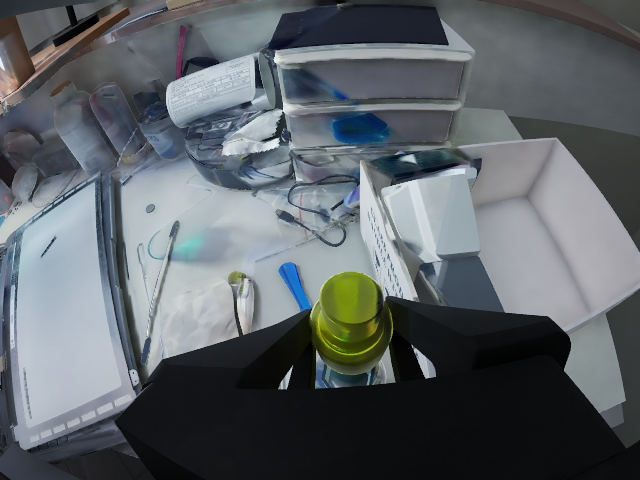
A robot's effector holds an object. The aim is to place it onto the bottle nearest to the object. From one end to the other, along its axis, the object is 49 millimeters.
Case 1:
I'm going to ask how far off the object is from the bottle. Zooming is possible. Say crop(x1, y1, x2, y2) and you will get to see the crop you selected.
crop(250, 220, 470, 440)
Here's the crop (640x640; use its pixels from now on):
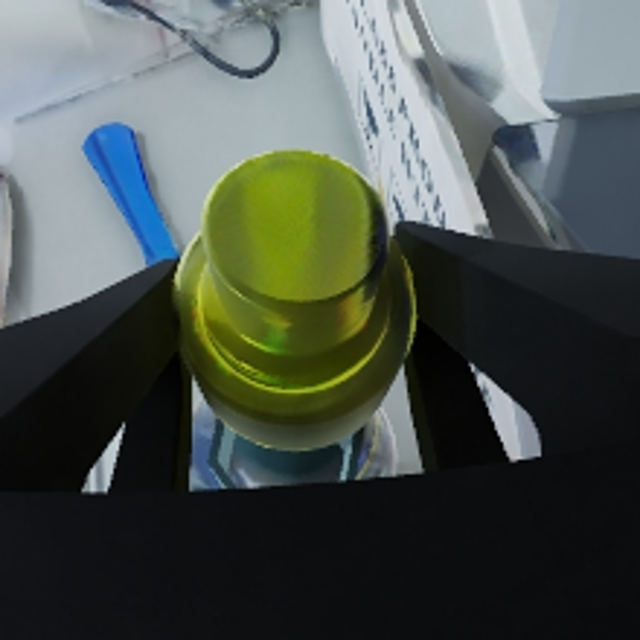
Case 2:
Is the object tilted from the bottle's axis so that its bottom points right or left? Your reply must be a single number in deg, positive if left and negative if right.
0
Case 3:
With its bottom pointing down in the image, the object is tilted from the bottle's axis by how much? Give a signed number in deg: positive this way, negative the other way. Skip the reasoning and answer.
-2
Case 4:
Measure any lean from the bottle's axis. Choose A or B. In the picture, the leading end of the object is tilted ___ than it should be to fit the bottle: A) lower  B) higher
B
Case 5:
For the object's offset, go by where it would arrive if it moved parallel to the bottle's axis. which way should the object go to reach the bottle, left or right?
left
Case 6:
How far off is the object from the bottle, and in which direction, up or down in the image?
11.2 mm up
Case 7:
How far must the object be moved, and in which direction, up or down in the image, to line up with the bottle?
11.2 mm down
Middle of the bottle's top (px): (286, 446)
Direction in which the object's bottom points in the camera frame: [0.08, 0.52, 0.85]
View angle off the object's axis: 13 degrees
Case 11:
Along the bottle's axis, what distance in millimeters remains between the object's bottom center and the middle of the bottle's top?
Hard to tell from nearly end-on: about 7 to 22 mm. A side view would settle it.
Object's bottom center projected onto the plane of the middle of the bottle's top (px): (291, 374)
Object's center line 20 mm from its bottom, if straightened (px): (294, 305)
